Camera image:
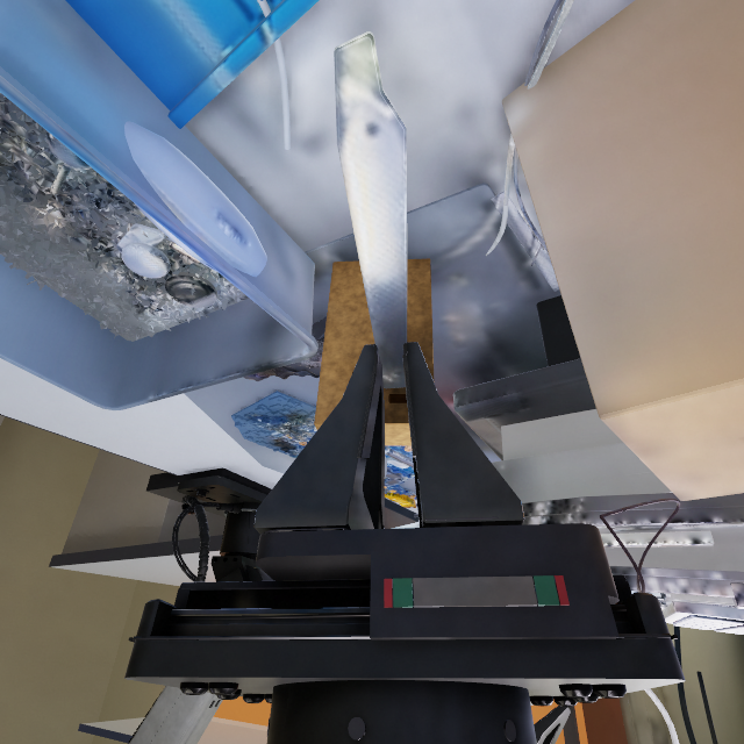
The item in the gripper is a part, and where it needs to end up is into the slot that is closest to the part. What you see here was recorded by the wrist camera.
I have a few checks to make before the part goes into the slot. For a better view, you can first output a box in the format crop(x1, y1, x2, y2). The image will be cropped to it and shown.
crop(320, 310, 440, 430)
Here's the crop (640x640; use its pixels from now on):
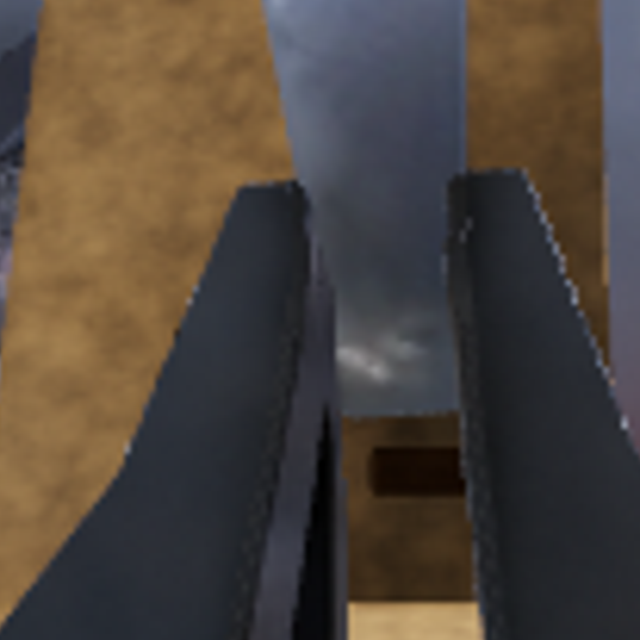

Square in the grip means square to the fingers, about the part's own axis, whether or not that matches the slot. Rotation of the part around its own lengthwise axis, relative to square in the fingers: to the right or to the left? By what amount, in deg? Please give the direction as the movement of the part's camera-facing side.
1° right
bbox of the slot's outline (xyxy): [367, 446, 529, 495]
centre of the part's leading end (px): (404, 407)
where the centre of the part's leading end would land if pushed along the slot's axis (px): (412, 494)
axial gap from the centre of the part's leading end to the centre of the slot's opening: 13.7 mm

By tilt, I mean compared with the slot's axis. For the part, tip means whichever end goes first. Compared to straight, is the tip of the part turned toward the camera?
Yes

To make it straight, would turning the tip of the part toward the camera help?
No

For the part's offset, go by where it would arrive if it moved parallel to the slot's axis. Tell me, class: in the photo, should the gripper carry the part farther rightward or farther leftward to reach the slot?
It should carry it farther rightward.

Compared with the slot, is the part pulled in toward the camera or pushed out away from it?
Pulled in
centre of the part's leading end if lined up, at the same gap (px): (442, 383)
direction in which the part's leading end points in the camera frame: [0.09, 0.60, 0.79]
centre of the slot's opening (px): (448, 471)
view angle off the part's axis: 35°
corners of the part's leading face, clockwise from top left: (339, 400), (468, 393), (469, 415), (340, 422)
